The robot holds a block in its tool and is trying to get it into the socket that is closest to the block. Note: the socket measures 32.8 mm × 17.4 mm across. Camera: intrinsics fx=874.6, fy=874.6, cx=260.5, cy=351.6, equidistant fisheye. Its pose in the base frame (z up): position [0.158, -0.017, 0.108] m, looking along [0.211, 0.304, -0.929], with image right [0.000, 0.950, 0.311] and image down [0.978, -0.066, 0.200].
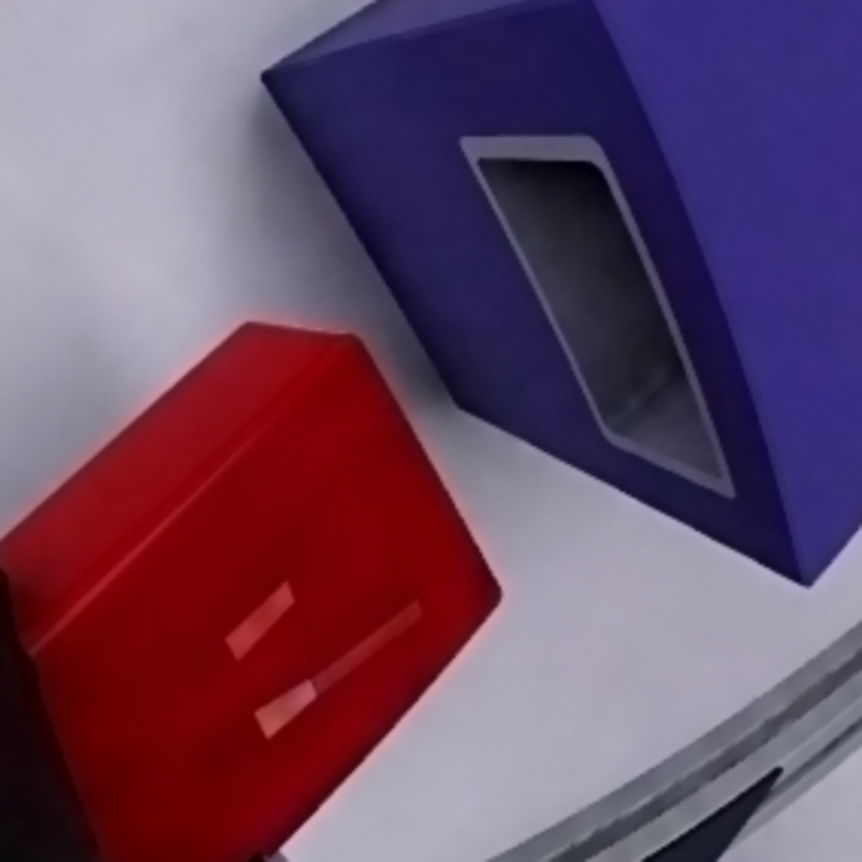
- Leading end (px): (387,458)
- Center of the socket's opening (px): (605,319)
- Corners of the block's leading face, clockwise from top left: (254,309), (368,322), (511,597), (400,552)
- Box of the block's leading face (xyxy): [254, 309, 511, 597]
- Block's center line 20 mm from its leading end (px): (212,633)
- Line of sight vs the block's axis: 67°
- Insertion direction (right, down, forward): [0.79, -0.60, 0.14]
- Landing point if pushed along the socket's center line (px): (585,293)
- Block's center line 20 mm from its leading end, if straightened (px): (192,610)
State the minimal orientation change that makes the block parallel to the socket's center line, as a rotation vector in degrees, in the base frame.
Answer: [12, 8, 1]
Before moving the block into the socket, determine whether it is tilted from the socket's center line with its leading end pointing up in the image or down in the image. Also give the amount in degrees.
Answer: 7° up
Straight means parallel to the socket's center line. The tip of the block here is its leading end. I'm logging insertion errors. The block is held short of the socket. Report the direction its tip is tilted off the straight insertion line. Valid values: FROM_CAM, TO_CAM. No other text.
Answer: FROM_CAM
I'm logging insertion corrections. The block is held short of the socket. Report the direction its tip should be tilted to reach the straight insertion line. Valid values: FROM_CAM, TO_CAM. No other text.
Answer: TO_CAM
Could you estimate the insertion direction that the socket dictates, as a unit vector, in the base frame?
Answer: [-0.55, 0.83, 0.00]
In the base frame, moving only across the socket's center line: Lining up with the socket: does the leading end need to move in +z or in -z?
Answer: +z
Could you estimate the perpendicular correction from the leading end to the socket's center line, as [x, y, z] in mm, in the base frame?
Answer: [2.1, 1.4, 1.4]
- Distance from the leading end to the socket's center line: 0.3 cm
